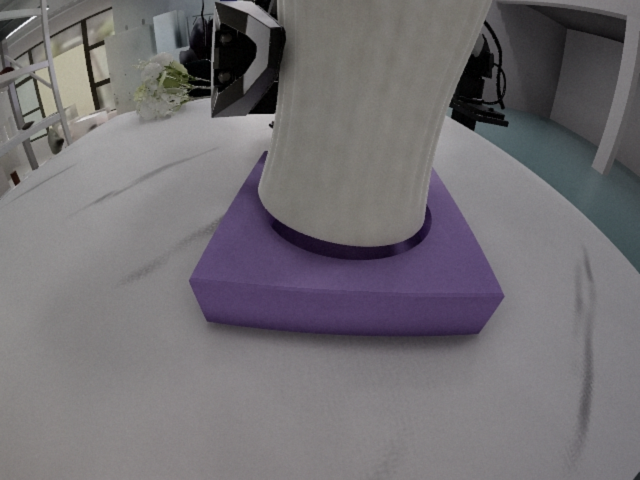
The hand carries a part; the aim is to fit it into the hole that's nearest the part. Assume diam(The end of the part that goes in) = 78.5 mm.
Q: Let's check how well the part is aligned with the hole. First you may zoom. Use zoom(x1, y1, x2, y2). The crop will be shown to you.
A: zoom(210, 0, 600, 390)
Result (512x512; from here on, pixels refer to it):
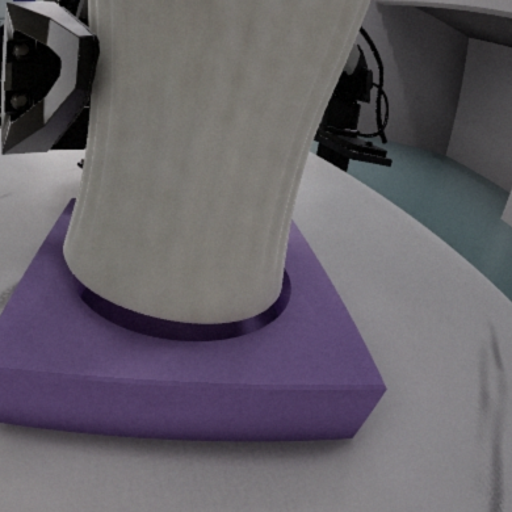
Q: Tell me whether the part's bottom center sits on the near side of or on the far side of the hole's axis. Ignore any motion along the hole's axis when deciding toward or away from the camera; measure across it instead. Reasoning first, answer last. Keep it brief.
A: Bottom at (174, 256), hole at (183, 266)
Gap along the axis ≈ 4.9 mm
Pushed straight in, it lands at (173, 268)
Its miss has a component of 3.0 px to the near side
Scale that way ≈ 1.41 px/mm
Offset = 3.0 / 1.41 = 2.1 mm
Answer: Near side
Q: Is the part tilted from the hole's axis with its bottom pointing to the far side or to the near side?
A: Near side
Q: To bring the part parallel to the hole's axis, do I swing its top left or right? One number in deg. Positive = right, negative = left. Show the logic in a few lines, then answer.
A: Bottom at (174, 256)
50 mm back along its center line: (202, 116)
If it were straight, that would be at (183, 115)
The difference has a component of 18.5 px right
At about 3.3 px/mm, that's 18.5 / 3.3 = 5.6 mm
Its top leans asin(5.6 / 50) = 6° that way, so its bottom points left
Answer: -6
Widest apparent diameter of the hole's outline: 219 px
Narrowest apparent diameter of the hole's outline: 118 px
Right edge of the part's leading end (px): (278, 277)
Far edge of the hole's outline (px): (185, 221)
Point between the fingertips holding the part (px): (222, 78)
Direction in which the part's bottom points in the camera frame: [-0.14, 0.80, 0.59]
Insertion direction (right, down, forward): [-0.02, 0.78, 0.63]
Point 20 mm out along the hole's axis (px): (187, 216)
